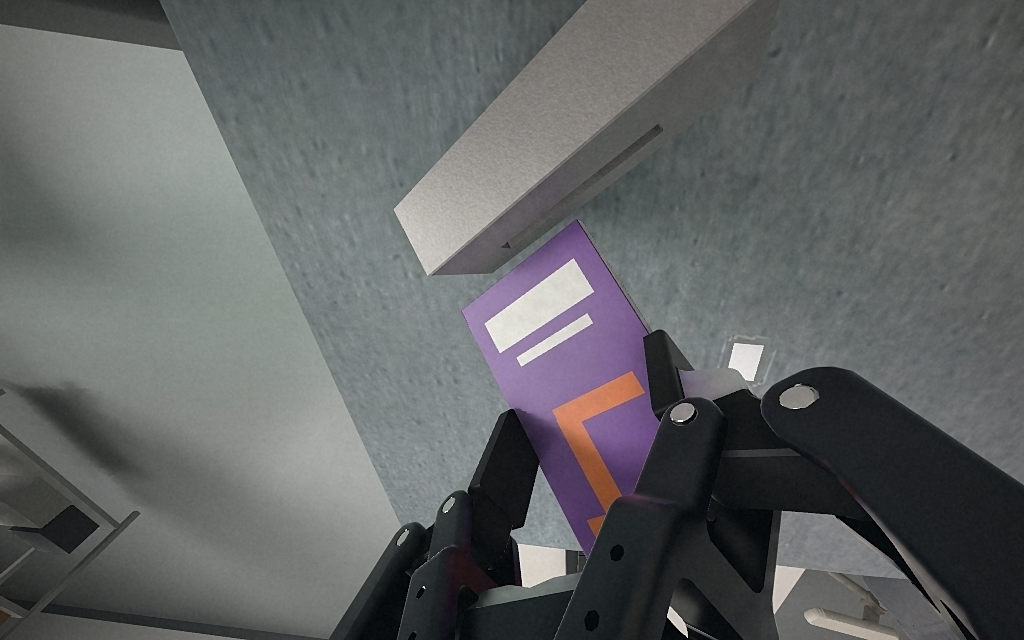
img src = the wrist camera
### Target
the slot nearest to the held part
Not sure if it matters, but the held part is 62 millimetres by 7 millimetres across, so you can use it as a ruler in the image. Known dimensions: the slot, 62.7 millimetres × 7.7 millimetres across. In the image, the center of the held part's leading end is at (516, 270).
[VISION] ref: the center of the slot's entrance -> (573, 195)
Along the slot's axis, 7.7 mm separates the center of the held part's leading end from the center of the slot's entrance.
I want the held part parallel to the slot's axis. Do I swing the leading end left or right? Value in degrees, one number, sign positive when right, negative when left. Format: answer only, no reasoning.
+1
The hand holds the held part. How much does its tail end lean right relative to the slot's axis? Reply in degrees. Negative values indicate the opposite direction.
+1
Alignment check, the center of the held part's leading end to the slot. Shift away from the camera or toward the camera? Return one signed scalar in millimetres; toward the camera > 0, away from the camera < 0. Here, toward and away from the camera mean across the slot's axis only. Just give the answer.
+17
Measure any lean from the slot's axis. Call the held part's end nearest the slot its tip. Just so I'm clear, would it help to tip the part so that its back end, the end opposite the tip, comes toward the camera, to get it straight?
No
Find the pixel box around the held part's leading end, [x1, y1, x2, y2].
[460, 218, 583, 311]
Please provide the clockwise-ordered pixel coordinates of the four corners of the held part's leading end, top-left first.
(460, 311), (576, 218), (583, 221), (470, 310)
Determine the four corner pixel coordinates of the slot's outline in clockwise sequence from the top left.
(500, 247), (660, 121), (663, 130), (510, 248)
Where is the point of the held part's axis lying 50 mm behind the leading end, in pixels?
(580, 383)
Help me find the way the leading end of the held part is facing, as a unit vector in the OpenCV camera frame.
[-0.47, -0.86, 0.21]
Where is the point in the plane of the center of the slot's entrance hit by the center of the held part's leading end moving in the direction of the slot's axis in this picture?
(507, 253)
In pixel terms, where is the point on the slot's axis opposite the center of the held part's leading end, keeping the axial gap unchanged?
(585, 214)
